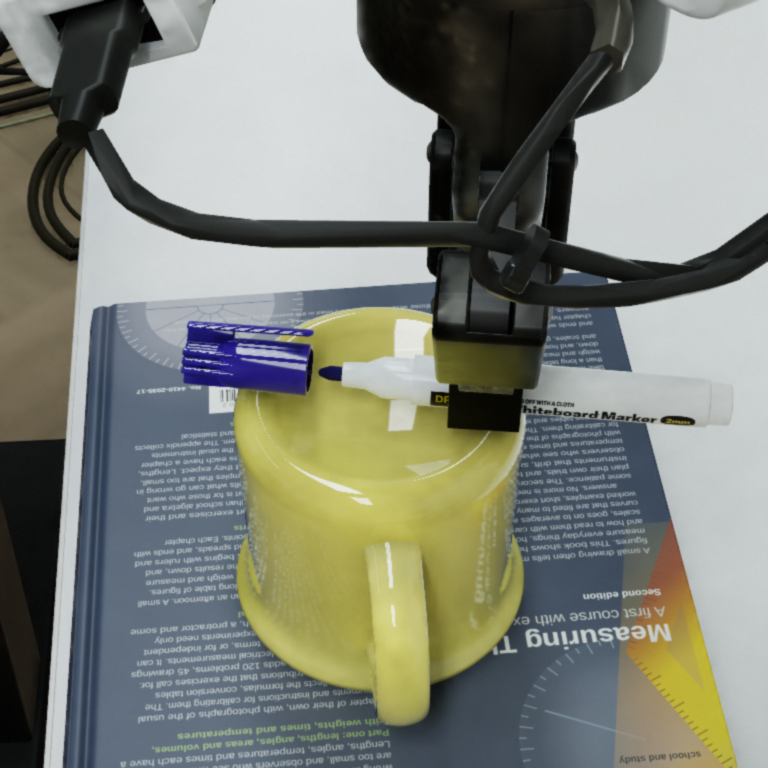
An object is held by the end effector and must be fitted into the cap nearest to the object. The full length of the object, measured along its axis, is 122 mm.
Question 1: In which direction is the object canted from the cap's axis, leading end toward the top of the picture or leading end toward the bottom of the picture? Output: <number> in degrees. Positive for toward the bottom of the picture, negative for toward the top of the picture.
1.1
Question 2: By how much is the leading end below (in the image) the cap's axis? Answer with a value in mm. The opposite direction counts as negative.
0.3
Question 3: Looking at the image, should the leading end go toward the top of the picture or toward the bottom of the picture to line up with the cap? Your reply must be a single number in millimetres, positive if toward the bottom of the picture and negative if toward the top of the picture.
-0.3
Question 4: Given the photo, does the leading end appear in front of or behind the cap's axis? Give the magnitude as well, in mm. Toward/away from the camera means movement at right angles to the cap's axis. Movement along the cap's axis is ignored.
Unclear from this view: somewhere between 4.0 mm in front and 8.0 mm behind. I'd look again from closer, or from another side.
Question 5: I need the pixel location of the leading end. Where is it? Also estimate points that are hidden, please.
[317, 372]
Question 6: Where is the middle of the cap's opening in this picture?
[309, 370]
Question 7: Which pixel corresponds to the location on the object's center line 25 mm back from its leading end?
[401, 378]
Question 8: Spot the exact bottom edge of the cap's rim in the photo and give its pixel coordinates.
[307, 392]
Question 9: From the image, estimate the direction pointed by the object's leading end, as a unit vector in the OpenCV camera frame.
[-0.99, -0.08, 0.06]
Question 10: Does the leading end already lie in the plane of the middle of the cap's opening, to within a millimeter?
No
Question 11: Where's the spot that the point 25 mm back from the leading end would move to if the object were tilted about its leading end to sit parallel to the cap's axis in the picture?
[401, 380]
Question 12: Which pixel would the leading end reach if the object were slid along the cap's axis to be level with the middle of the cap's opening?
[308, 371]
